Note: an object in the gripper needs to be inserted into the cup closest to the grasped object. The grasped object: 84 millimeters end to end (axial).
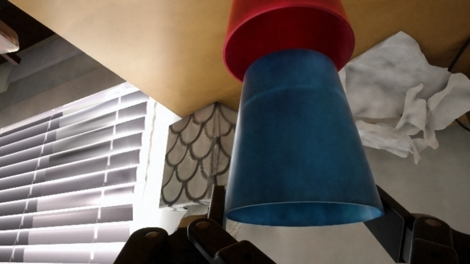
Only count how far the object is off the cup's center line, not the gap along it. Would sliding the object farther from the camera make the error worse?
Yes
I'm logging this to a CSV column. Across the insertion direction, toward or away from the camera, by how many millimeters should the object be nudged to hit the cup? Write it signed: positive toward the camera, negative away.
11
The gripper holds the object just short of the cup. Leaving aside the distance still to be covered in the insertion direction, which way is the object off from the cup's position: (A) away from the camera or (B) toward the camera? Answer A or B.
A
